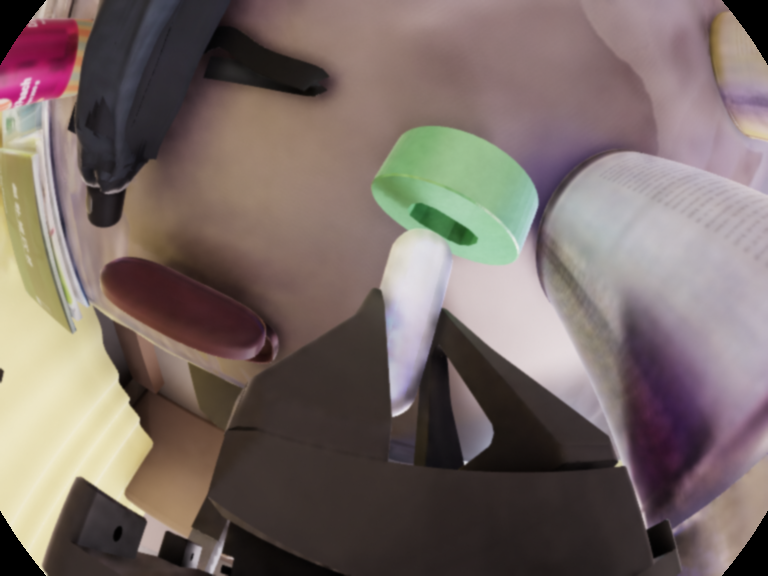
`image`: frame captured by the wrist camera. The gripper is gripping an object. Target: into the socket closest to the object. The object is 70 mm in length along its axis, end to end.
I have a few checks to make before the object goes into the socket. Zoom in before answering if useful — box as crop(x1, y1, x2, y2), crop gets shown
crop(260, 160, 560, 460)
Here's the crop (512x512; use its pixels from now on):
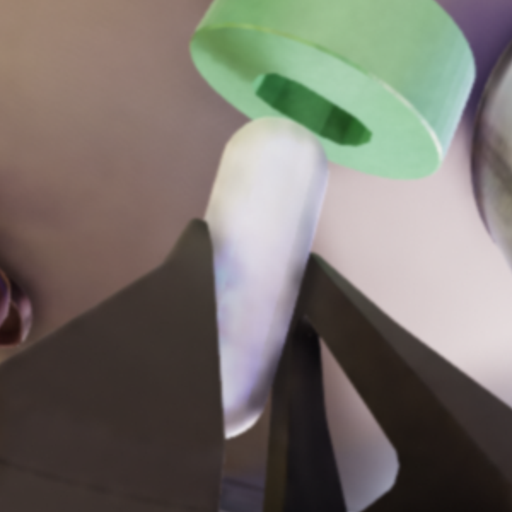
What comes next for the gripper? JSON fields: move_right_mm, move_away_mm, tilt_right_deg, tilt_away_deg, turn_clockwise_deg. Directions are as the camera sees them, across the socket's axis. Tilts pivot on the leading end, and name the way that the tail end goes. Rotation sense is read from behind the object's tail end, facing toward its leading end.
{"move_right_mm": 3.6, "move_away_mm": -0.6, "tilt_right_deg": -12, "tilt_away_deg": 1, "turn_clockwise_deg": 0}
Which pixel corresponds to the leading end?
[286, 123]
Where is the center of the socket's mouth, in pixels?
[310, 112]
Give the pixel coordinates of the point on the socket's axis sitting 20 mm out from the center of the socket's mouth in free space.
[270, 191]
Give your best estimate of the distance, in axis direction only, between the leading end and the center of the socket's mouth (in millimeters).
4.8
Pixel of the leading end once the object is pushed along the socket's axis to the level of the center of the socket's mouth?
[296, 105]
